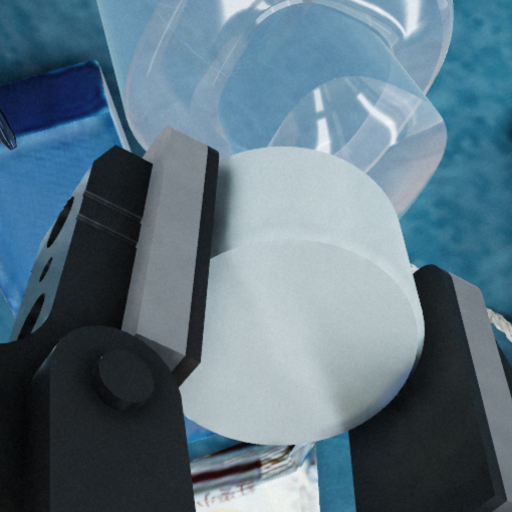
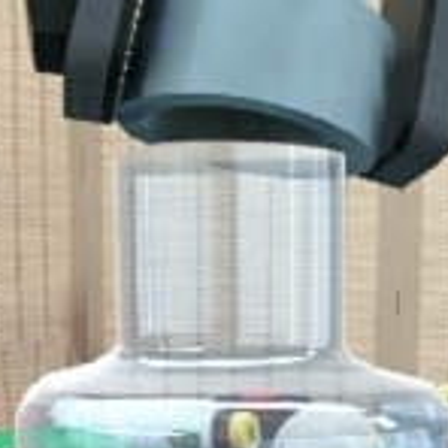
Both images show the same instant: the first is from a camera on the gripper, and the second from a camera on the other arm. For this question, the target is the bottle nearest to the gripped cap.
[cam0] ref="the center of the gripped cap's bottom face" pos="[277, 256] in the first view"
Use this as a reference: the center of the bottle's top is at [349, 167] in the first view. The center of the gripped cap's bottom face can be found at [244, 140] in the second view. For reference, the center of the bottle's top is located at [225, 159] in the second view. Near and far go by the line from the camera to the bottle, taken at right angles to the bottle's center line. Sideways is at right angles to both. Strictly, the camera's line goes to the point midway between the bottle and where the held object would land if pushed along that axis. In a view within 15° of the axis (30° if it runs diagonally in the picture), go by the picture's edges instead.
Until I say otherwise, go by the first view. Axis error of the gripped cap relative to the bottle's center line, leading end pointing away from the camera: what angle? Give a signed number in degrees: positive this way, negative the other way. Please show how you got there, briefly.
Leading end at [277, 256]
10 mm back along its center line: [280, 304]
If it were straight, that would be at [298, 305]
The difference has a component of 7.2 px closer to the camera
At about 5.68 px/mm, that's 7.2 / 5.68 = 1.3 mm
Its tail end leans asin(1.3 / 10) = 7° that way, so its leading end points farther from the camera
=> 7
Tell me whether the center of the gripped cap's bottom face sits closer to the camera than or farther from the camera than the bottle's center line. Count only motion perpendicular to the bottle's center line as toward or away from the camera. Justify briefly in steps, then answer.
The first view: leading end at [277, 256], bottle at [349, 167]
The second view: leading end at [244, 140], bottle at [225, 159]
Let g be the gap along the axis, d the offset away from the first view's camera, and s the offset to the right in the first view
s ≈ -14.2 mm
In the first view it looks 5.3 mm out along the axis: 0.63 g + 0.77 d + 0.07 s = 5.3
In the second view it looks 2.6 mm out along the axis: 0.99 g - 0.07 d + 0.14 s = 2.6
Solving: g = 4.9 mm, d = 4.1 mm
=> Farther
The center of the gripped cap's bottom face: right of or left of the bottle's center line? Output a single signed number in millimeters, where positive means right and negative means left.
-14.2
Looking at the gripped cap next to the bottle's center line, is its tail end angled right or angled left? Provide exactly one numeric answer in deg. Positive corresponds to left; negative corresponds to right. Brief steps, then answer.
Leading end at [277, 256]
10 mm back along its center line: [280, 304]
If it were straight, that would be at [298, 305]
The difference has a component of 15.2 px left
At about 7.89 px/mm, that's 15.2 / 7.89 = 1.9 mm
Its tail end leans asin(1.9 / 10) = 11° that way, so its leading end points right
=> 11
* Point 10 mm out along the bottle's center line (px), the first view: [375, 210]
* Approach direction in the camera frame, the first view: [-0.22, -0.54, 0.81]
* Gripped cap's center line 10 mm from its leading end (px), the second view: [258, 73]
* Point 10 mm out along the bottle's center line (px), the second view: [224, 78]
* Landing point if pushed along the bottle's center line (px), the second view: [244, 175]
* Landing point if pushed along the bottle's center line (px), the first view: [268, 234]
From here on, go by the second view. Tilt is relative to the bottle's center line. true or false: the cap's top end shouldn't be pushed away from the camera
true
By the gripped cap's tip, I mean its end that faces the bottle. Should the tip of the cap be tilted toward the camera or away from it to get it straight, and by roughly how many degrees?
Away from the camera, 7°
